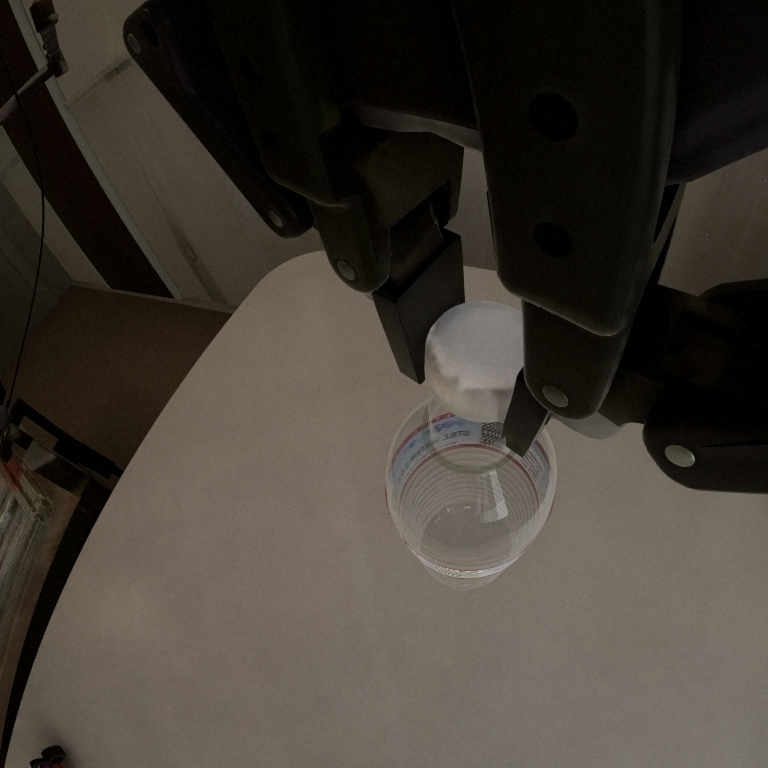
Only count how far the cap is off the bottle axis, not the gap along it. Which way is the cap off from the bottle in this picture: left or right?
right

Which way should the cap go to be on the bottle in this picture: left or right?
left

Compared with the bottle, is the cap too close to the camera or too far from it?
Too far

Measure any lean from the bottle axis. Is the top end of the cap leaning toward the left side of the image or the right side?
Right side

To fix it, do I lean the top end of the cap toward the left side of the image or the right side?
Left side

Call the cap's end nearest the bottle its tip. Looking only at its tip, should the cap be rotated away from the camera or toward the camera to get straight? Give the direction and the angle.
Toward the camera, 2°

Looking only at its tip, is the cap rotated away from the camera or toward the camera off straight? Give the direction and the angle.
Away from the camera, 2°

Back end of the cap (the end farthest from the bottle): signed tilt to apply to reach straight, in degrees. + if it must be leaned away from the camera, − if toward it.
2°
